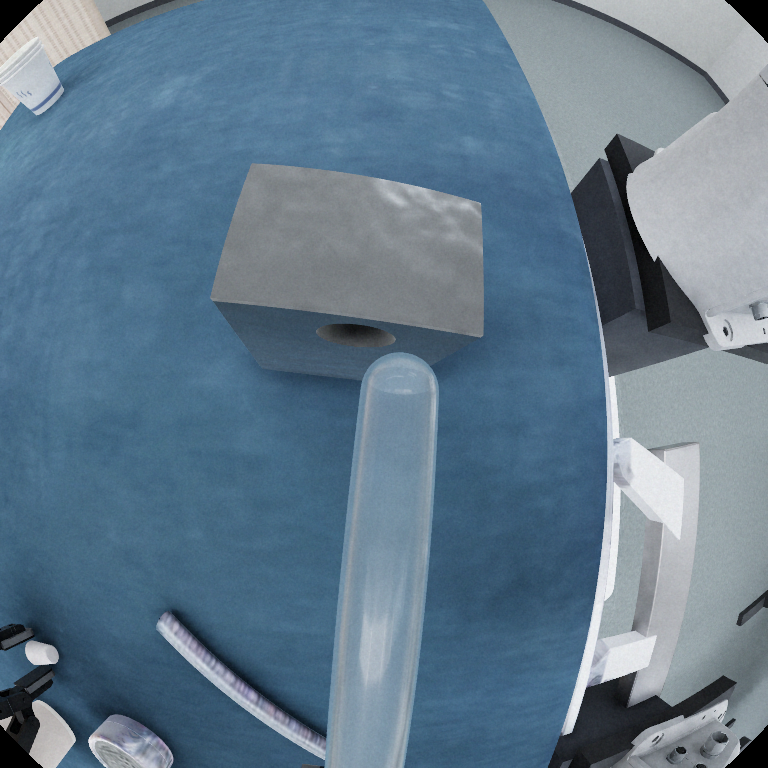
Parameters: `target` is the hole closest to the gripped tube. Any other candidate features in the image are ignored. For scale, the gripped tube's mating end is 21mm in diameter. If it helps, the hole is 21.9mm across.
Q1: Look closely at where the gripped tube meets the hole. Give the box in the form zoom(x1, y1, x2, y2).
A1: zoom(180, 290, 580, 690)
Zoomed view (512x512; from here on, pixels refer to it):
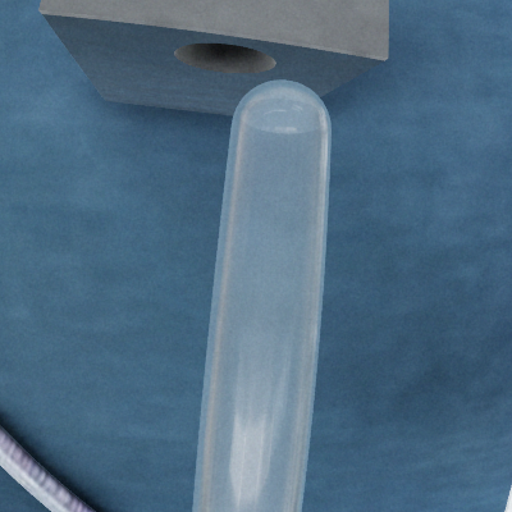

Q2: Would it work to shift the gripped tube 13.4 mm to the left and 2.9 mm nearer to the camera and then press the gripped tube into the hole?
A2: No. Swing the gripped tube's tail end 13 degrees further from the camera, pivoting on its leading end. Then make that move, and guide it straight in.

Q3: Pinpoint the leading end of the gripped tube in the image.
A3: (284, 85)

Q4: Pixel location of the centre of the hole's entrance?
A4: (224, 59)

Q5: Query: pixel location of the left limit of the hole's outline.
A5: (174, 55)

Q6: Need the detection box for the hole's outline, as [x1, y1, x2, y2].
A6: [174, 43, 275, 73]

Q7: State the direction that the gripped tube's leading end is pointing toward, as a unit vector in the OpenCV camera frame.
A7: [0.09, -0.92, 0.38]

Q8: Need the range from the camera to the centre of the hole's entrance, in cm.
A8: 9.7 cm

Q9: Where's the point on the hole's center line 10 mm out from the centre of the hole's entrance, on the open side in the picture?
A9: (219, 105)

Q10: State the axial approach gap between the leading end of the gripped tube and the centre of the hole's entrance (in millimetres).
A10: 3.7

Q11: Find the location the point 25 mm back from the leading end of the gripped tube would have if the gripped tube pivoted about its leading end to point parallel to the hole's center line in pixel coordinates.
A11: (275, 200)

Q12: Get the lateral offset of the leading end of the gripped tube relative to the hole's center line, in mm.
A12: 13.7
